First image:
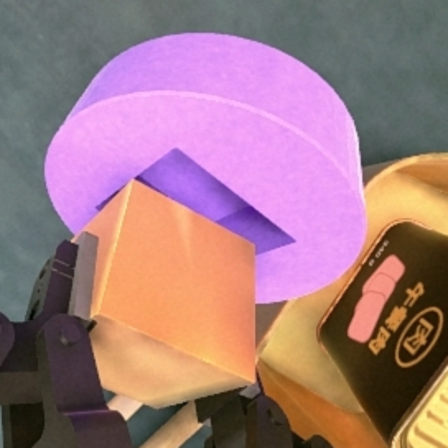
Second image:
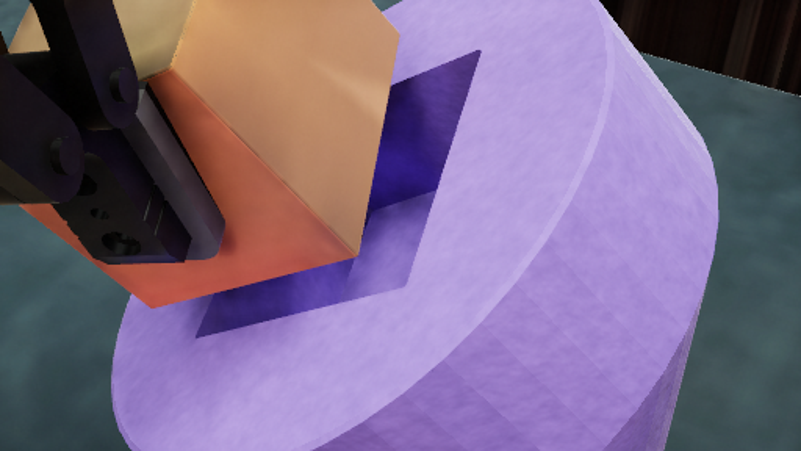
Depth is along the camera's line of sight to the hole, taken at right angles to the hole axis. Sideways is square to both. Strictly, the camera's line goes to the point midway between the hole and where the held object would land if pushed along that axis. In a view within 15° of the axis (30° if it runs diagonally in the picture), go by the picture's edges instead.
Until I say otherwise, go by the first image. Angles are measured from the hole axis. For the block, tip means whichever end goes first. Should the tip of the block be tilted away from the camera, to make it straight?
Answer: No

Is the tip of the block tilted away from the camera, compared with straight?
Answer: Yes

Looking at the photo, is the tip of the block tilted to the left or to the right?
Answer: To the left.

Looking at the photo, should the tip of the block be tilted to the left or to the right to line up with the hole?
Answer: To the right.

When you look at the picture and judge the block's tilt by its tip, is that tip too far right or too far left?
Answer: The tip is too far left.

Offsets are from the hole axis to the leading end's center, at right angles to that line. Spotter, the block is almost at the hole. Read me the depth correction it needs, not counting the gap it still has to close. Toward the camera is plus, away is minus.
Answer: +8 mm

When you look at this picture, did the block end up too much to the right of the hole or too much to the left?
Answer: left

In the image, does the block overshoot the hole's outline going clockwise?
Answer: No.

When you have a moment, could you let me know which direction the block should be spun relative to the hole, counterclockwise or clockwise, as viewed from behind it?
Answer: Clockwise
